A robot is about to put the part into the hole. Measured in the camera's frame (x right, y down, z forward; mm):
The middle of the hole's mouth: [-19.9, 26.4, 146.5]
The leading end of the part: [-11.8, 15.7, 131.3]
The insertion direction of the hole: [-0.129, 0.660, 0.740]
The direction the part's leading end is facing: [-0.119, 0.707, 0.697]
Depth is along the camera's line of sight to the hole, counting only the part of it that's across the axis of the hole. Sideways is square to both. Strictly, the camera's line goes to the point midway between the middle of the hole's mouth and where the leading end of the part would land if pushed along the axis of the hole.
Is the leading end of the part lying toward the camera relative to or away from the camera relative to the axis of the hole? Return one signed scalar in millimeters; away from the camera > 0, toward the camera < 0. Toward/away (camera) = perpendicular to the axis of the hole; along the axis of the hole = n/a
-2.2

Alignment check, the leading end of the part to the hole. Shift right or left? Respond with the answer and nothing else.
Left

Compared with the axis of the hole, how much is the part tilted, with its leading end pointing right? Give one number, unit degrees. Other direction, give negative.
1

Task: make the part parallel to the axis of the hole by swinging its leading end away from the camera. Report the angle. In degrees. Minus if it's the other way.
4
